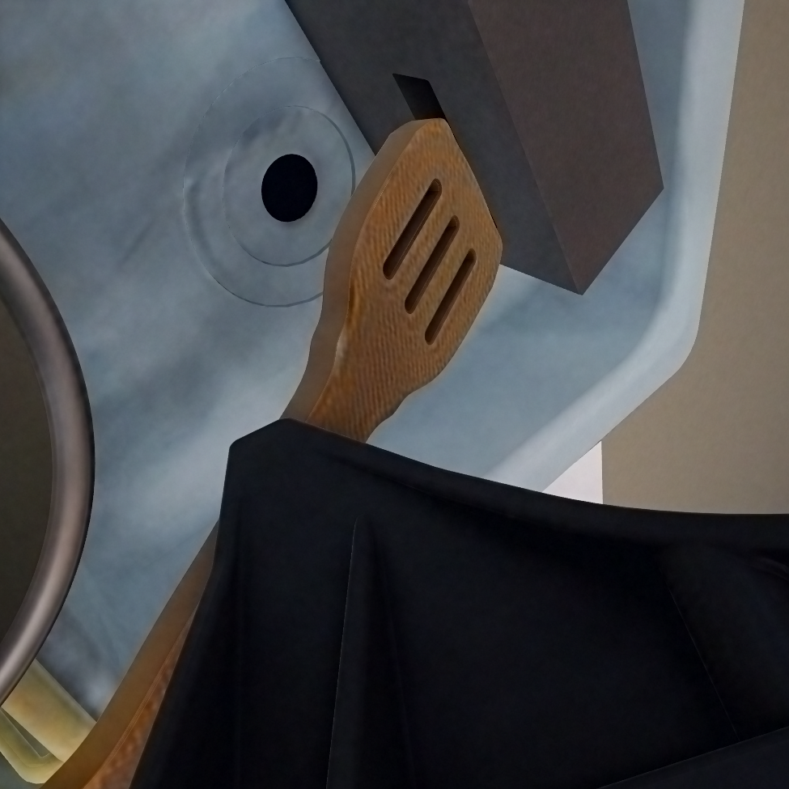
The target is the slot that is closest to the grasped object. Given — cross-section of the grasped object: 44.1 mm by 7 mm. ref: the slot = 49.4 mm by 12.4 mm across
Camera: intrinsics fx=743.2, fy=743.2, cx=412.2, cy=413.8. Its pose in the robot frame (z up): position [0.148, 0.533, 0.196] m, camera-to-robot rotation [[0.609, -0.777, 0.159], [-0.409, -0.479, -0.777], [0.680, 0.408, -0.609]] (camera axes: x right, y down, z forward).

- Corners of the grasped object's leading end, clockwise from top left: (419, 116), (448, 113), (505, 243), (480, 242)
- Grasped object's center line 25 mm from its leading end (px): (418, 266)
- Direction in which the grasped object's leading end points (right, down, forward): [0.42, -0.82, 0.39]

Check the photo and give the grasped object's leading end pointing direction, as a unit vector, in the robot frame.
[0.95, -0.09, -0.29]
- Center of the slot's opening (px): (449, 157)

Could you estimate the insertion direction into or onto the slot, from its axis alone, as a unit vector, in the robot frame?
[1.00, 0.00, 0.00]

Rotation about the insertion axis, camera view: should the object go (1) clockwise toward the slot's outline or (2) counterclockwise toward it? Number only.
1

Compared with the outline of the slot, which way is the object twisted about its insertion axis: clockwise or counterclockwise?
It's twisted counterclockwise.

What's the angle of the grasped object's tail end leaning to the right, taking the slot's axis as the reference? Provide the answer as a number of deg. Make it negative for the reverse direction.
7

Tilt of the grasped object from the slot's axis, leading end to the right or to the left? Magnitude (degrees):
7° left

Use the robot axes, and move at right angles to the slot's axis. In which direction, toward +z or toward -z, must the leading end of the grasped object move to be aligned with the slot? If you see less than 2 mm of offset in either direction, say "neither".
-z

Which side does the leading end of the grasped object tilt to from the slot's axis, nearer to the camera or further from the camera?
Further

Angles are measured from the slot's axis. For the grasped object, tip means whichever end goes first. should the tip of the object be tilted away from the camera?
no
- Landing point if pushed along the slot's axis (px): (500, 142)

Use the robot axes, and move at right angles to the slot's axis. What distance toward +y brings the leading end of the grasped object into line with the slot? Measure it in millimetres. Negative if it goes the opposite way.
-10.2

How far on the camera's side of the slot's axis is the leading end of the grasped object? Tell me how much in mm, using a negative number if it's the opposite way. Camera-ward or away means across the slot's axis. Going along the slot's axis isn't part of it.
22.7
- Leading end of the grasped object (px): (465, 184)
